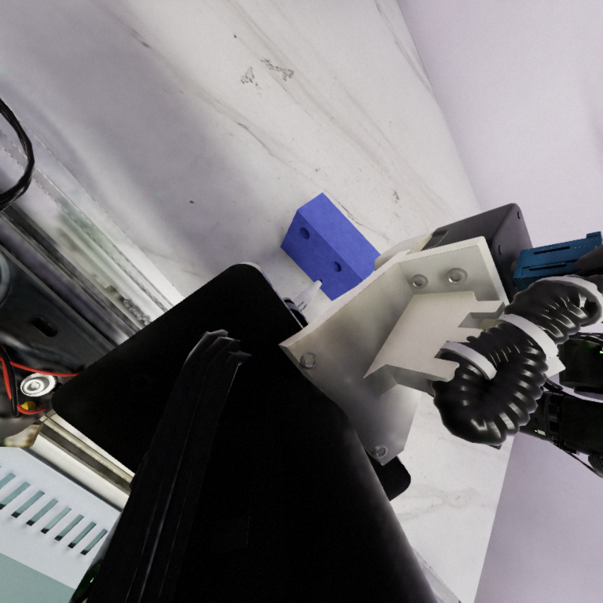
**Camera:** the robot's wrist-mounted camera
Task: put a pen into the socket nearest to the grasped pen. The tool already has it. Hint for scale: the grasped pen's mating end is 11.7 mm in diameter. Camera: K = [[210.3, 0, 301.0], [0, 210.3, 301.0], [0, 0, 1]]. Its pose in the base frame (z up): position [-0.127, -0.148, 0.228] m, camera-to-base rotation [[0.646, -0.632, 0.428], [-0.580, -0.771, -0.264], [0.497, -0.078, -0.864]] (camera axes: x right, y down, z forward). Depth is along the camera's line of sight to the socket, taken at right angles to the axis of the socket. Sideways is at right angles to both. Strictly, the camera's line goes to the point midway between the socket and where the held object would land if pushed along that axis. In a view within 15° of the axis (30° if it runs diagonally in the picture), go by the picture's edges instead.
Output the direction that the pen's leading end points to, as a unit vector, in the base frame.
[0.99, -0.01, -0.13]
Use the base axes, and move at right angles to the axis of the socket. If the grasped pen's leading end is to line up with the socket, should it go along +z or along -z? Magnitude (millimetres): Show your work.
Move toward the bottom of the picture ≈ 0.3 mm, along [0.00, -0.96, 0.29]
Move to the far side ≈ -2.1 mm, along [0.00, -0.29, -0.96]
z: 0.3 × 0.29 + -2.1 × -0.96 = 2.1 mm
Final answer: 2.1 mm +z
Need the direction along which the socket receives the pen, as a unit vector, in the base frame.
[1.00, 0.00, 0.00]
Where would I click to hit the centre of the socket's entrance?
(335, 266)
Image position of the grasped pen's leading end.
(321, 279)
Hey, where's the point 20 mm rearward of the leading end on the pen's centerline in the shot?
(310, 292)
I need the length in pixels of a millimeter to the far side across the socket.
0.6
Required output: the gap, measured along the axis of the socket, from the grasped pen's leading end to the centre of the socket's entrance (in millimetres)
21.4
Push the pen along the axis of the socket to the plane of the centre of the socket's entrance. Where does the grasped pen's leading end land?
(334, 267)
